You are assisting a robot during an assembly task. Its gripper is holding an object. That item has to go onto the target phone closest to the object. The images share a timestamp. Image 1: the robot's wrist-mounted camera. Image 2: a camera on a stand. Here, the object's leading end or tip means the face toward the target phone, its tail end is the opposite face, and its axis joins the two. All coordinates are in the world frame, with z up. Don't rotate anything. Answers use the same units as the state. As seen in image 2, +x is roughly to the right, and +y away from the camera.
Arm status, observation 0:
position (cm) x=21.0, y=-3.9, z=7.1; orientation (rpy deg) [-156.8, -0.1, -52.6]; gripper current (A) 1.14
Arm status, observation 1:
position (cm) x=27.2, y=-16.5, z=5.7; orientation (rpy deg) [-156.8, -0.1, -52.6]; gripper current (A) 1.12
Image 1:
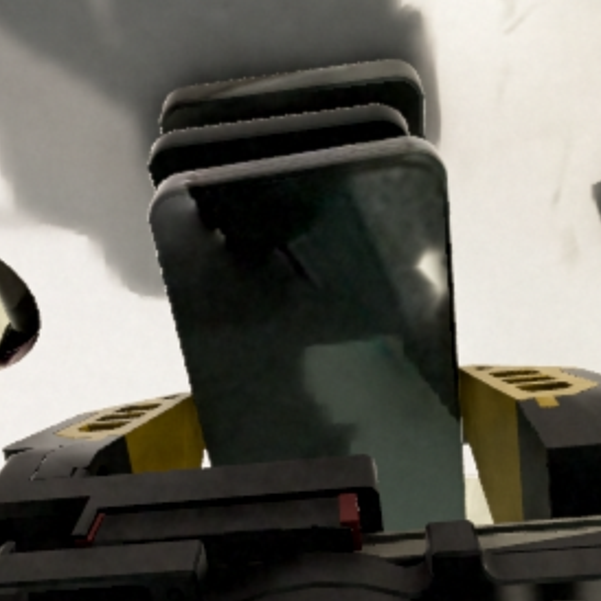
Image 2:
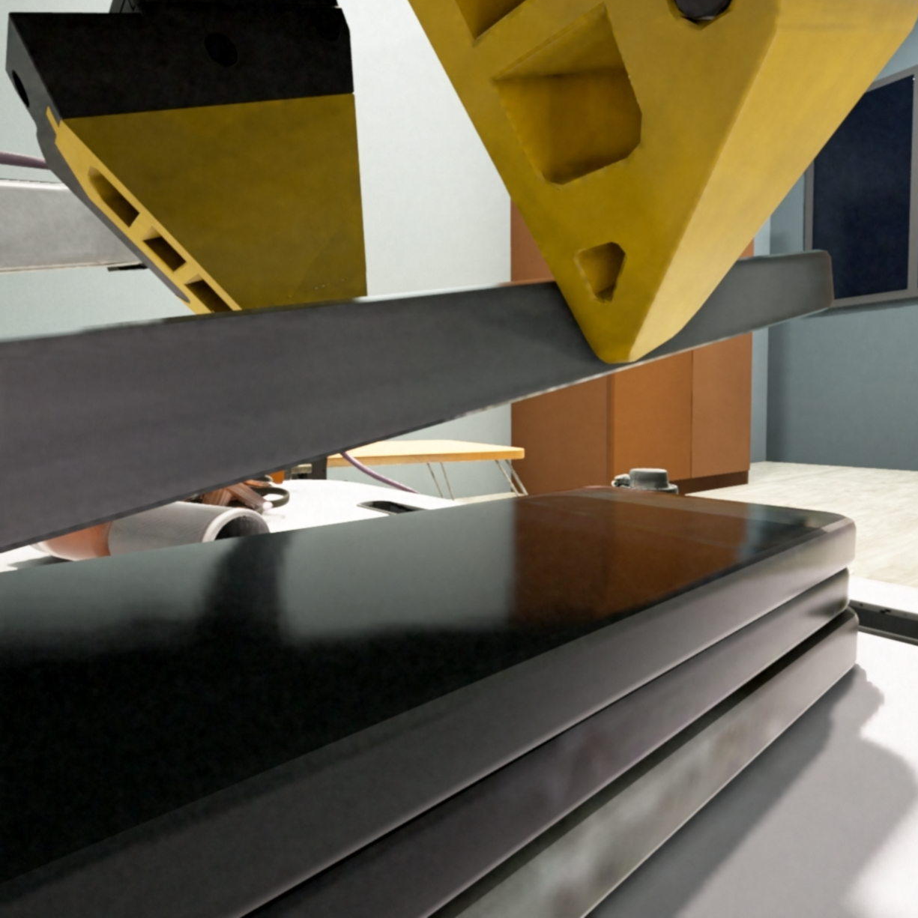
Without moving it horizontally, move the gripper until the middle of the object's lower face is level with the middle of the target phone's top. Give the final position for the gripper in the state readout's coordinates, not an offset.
x=27.2, y=-16.5, z=3.0
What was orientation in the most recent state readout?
[-156.8, -0.1, -52.6]
